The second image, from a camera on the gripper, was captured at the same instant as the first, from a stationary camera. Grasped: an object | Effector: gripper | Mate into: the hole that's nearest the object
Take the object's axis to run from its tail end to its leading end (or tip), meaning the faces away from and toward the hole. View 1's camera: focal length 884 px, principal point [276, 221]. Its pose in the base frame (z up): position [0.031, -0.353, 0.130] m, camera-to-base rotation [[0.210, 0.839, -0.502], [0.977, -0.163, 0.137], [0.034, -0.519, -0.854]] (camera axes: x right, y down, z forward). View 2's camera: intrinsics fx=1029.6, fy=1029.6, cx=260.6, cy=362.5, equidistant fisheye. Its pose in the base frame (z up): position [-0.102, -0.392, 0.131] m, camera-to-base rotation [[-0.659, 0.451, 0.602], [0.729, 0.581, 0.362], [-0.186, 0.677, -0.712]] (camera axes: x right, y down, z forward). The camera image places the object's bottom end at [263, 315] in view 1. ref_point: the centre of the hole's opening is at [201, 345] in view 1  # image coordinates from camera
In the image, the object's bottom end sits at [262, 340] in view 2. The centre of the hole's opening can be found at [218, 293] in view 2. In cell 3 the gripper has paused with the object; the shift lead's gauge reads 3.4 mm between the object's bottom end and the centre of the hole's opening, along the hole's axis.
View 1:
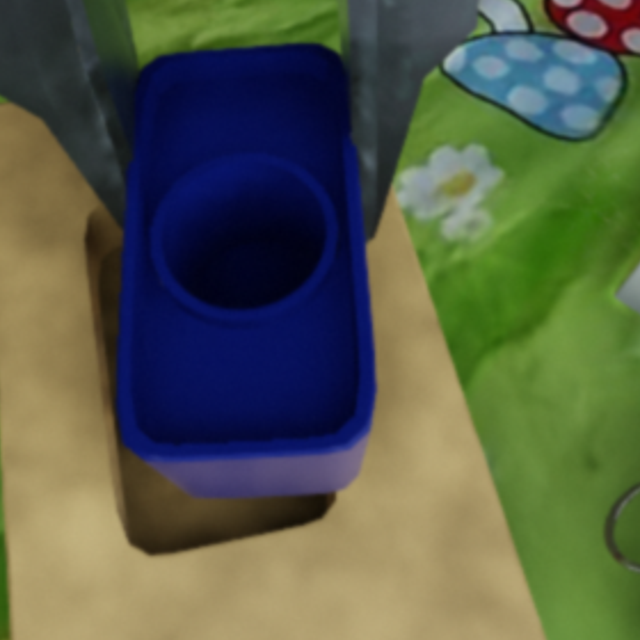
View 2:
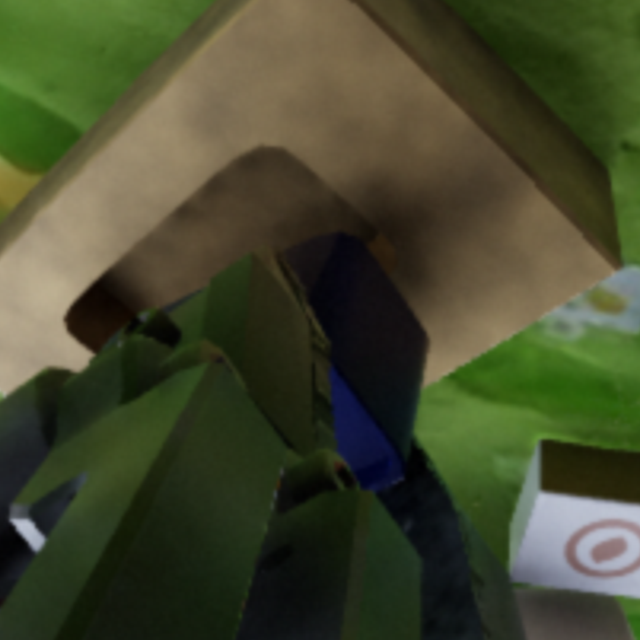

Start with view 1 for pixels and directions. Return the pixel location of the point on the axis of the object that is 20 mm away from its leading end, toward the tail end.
[246, 246]
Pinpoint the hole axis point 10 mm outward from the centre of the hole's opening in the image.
[198, 312]
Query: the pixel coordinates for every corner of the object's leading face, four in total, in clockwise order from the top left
[177, 169], [341, 157], [368, 494], [169, 503]
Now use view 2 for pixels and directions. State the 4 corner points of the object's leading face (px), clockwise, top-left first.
[100, 332], [351, 213], [445, 349], [193, 441]
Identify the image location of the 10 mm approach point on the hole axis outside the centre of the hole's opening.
[202, 340]
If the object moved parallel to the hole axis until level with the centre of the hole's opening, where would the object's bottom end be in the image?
[267, 325]
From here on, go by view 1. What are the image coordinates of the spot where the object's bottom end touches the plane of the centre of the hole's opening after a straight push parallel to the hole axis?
[262, 326]
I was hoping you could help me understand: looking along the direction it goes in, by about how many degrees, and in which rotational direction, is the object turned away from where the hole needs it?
10° clockwise
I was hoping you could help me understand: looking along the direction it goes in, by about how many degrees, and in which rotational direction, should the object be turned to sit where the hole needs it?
10° counterclockwise
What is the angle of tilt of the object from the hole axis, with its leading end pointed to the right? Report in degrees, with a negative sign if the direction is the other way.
7
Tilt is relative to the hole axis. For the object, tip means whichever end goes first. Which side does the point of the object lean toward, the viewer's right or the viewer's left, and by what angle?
The viewer's right, 7°
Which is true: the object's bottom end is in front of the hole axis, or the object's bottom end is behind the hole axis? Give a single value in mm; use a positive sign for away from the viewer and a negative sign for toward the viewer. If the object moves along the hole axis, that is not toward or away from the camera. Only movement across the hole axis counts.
2.5
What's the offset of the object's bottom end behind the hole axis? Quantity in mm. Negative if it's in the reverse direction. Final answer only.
2.5
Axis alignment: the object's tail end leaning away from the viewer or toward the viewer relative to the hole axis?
toward
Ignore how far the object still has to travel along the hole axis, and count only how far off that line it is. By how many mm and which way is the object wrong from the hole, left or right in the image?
8.1 mm right
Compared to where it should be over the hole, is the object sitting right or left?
right
